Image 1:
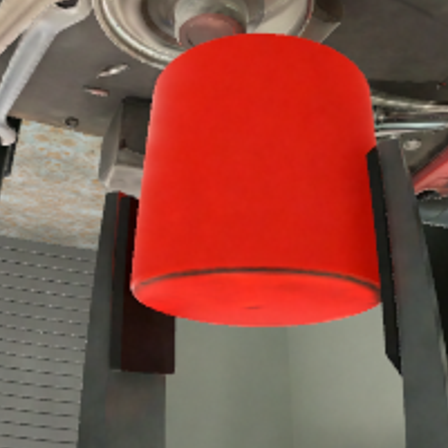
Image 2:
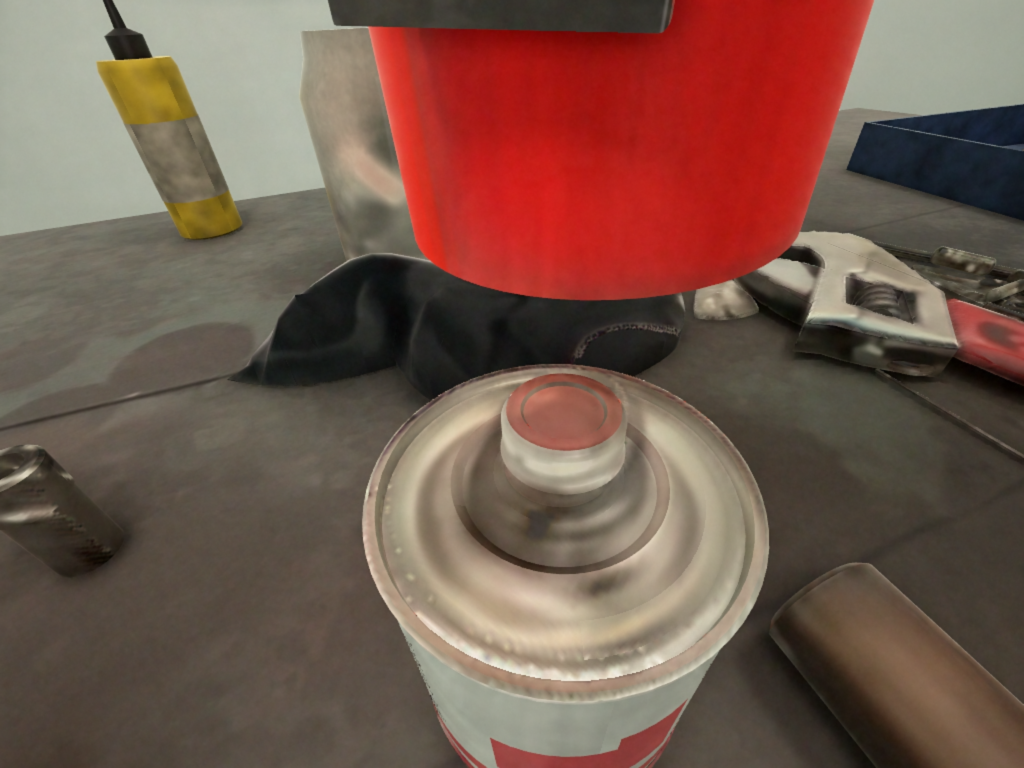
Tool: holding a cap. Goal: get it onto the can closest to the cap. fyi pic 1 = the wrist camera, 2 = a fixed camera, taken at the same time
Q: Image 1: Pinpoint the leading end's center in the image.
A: (261, 107)
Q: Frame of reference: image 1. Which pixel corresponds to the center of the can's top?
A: (211, 36)
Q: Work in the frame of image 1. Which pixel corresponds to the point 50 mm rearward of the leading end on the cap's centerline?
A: (260, 299)
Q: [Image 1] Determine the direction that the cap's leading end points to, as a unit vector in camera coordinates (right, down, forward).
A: [0.02, -0.82, 0.57]
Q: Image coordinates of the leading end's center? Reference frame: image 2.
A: (595, 205)
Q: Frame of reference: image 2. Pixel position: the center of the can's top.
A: (563, 408)
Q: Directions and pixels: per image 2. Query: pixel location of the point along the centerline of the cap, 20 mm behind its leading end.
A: (601, 46)
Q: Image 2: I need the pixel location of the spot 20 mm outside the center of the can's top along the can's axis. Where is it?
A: (567, 306)
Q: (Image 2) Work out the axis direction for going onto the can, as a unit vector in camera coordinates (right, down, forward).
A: [0.04, 0.78, 0.63]
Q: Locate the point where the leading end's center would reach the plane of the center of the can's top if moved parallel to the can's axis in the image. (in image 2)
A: (584, 361)
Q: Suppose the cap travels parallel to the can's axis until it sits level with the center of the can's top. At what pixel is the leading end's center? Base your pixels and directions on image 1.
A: (256, 24)
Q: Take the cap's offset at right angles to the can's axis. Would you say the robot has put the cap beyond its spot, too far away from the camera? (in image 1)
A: No
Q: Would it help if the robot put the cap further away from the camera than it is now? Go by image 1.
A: Yes
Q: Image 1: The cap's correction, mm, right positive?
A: -14 mm
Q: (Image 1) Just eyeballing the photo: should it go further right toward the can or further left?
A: It should go further left.
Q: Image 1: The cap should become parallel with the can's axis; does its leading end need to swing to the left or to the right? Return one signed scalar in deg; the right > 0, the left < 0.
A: -3
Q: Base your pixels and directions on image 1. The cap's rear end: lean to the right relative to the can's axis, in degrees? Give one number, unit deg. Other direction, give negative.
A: -3
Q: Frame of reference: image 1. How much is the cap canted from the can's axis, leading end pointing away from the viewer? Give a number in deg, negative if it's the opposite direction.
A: 0
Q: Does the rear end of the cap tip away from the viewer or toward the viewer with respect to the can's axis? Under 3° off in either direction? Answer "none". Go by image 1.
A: none
